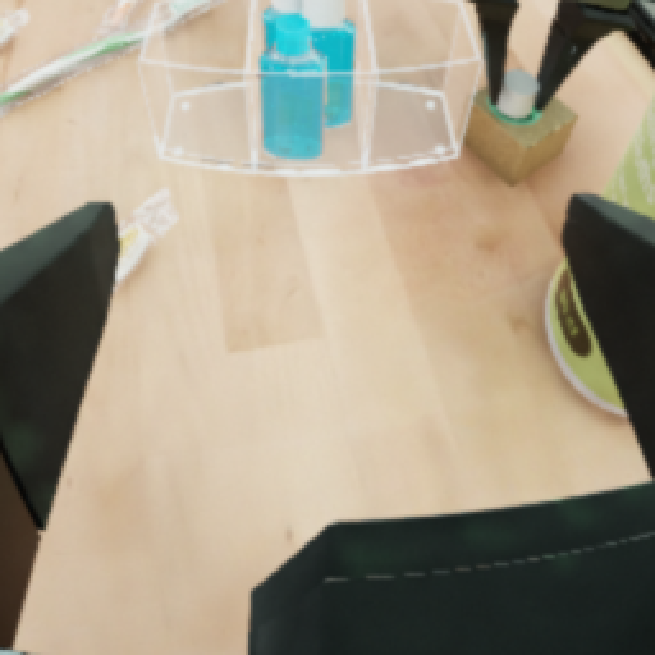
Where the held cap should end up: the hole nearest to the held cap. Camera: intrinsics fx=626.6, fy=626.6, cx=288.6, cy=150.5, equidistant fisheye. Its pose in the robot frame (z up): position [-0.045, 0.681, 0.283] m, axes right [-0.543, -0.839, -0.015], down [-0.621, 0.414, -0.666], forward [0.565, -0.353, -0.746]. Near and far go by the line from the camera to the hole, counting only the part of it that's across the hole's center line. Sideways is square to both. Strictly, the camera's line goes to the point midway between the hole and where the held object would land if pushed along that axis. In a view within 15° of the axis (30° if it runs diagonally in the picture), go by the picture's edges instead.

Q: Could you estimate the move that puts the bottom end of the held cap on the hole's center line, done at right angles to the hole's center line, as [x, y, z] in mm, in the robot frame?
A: [0.4, -3.1, 0.0]
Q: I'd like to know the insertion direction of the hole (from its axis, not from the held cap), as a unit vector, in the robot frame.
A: [0.00, 0.00, -1.00]
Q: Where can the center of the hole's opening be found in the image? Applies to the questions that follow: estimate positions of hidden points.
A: (515, 104)
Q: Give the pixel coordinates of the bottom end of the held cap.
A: (513, 104)
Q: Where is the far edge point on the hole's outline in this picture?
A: (519, 90)
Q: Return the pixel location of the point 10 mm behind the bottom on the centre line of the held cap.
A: (517, 92)
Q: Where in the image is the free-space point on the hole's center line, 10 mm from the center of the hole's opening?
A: (519, 92)
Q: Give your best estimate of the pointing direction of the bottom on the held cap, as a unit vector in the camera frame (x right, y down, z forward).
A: [-0.01, 0.65, 0.76]
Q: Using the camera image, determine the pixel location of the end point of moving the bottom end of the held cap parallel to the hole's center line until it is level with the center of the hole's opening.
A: (512, 107)
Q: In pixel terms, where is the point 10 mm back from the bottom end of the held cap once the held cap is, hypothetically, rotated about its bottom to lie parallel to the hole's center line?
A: (517, 91)
